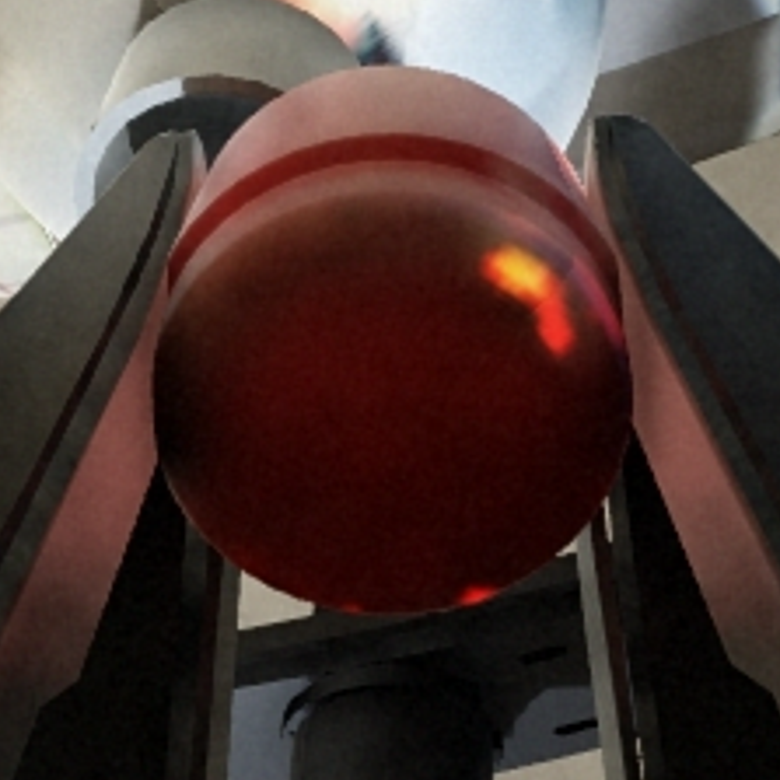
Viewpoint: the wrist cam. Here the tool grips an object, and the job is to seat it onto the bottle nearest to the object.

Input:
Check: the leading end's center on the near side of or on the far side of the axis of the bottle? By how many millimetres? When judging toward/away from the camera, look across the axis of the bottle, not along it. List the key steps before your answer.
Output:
Leading end at (391, 251), bottle at (219, 208)
Gap along the axis ≈ 5.8 mm
Pushed straight on, it lands at (391, 210)
Its miss has a component of 17.7 px to the near side
Scale that way ≈ 11.33 px/mm
Offset = 17.7 / 11.33 = 1.6 mm
Answer: 1.6 mm to the near side
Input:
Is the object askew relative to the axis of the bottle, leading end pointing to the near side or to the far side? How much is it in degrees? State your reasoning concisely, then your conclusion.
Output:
If it were straight, the object would be seen about 32° from end-on
It's seen about 18° from end-on
Its tail end leans 32 - 18 = 14° to the near side, so its leading end points to the far side
Answer: 14° to the far side
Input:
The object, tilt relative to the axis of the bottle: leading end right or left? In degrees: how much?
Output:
1° right
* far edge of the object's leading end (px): (367, 425)
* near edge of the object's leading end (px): (417, 62)
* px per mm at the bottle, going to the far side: 11.2
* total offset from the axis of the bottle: 12.9 mm
